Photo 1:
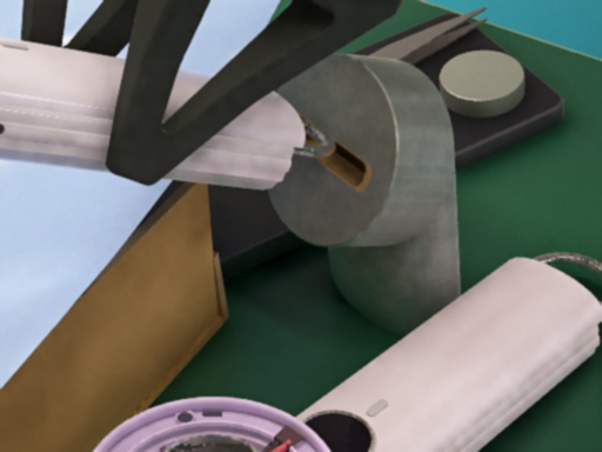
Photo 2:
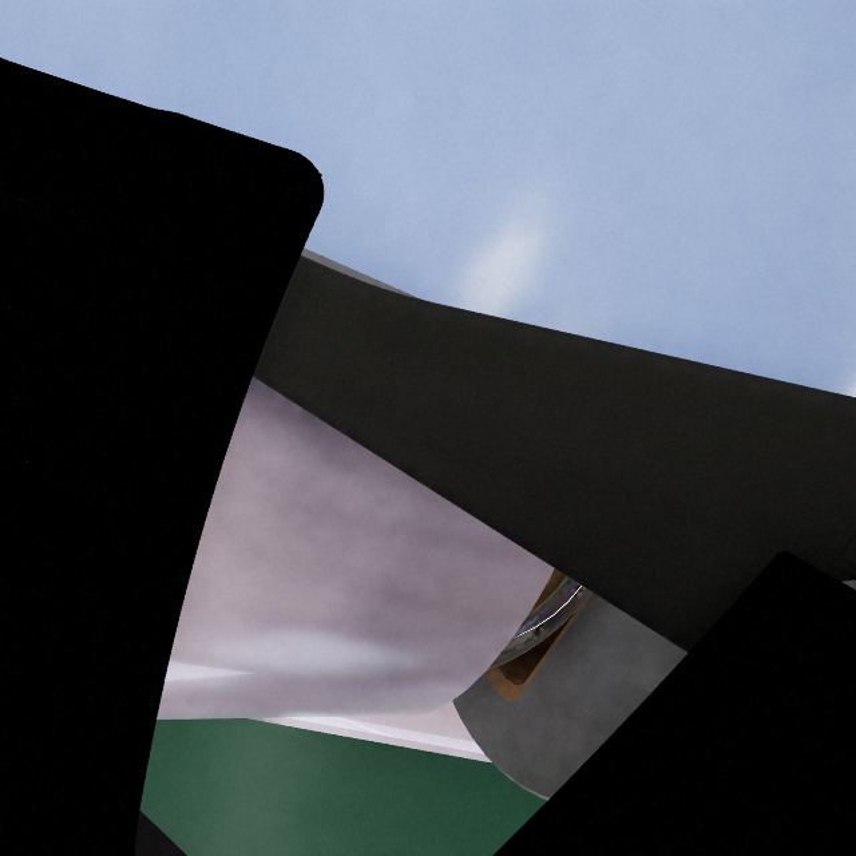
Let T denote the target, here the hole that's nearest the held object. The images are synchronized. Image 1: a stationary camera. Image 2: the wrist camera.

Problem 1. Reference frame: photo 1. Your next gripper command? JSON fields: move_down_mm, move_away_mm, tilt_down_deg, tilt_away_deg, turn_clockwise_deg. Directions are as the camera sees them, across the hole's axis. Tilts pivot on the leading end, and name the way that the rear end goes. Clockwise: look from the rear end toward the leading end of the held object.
{"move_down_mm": 4.0, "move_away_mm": -0.5, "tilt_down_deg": 4, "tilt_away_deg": -1, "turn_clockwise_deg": 2}
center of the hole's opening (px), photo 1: x=325, y=150
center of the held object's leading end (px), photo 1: x=323, y=135
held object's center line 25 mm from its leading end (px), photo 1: x=258, y=125
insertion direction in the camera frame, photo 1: [0.72, -0.01, 0.69]
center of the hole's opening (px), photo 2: x=568, y=577
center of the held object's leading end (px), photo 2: x=589, y=582
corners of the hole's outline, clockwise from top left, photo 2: x=622, y=456, x=660, y=492, x=516, y=693, x=488, y=651
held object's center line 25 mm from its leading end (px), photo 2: x=452, y=563
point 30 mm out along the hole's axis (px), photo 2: x=387, y=553
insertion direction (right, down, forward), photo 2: [0.76, 0.19, 0.62]
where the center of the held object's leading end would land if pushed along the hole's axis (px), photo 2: x=592, y=583
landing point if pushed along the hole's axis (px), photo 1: x=325, y=135
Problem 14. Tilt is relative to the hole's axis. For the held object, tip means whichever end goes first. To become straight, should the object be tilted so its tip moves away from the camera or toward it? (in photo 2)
It should be tilted so its tip moves toward the camera.
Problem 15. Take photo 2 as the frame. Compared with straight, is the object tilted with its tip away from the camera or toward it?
It's tilted with its tip away from the camera.
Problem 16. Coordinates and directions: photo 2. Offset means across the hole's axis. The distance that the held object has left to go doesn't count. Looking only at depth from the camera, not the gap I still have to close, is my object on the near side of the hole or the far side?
It's on the near side.
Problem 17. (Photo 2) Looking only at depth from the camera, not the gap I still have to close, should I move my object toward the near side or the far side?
Toward the far side.
